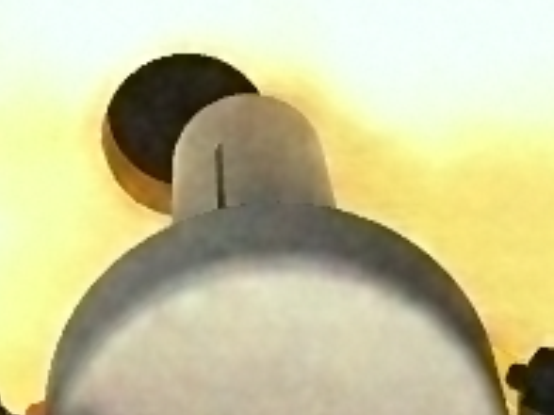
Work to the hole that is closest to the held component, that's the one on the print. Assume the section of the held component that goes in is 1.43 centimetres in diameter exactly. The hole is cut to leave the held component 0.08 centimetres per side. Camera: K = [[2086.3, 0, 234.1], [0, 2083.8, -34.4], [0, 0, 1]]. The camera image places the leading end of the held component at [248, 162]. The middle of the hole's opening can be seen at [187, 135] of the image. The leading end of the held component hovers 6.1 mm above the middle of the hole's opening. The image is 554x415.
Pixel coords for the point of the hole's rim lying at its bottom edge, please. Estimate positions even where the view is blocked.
[187, 218]
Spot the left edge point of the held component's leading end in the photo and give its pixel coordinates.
[172, 163]
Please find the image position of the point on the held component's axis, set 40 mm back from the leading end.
[269, 373]
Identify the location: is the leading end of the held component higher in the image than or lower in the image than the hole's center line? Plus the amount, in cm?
lower, 0.11 cm
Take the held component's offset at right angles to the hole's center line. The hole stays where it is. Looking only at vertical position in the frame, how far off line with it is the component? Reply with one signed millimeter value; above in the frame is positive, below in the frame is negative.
-1.1 mm
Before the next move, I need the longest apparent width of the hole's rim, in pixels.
169 px
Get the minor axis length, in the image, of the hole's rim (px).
163 px
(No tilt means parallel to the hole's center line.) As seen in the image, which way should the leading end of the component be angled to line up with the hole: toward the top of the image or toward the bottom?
bottom
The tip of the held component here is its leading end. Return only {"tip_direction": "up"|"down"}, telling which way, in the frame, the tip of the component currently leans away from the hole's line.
{"tip_direction": "up"}
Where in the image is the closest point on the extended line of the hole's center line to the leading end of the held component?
[187, 151]
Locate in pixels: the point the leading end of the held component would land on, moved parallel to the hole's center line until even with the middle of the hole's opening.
[246, 146]
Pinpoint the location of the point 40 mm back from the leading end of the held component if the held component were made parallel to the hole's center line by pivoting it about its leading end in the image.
[264, 300]
